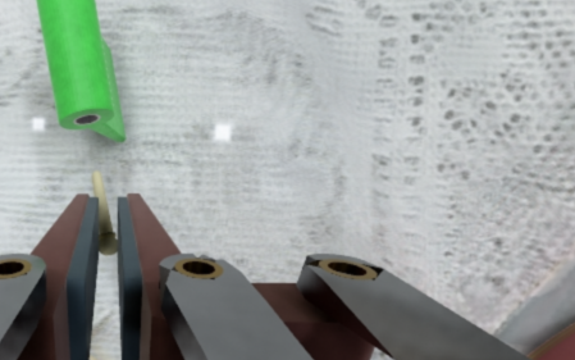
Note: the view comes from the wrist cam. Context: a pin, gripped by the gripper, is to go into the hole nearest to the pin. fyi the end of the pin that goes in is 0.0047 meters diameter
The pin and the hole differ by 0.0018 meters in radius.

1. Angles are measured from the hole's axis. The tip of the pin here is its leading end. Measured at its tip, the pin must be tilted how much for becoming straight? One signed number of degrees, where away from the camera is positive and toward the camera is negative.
-13°

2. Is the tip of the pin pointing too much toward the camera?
No

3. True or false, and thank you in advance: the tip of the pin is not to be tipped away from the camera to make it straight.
True
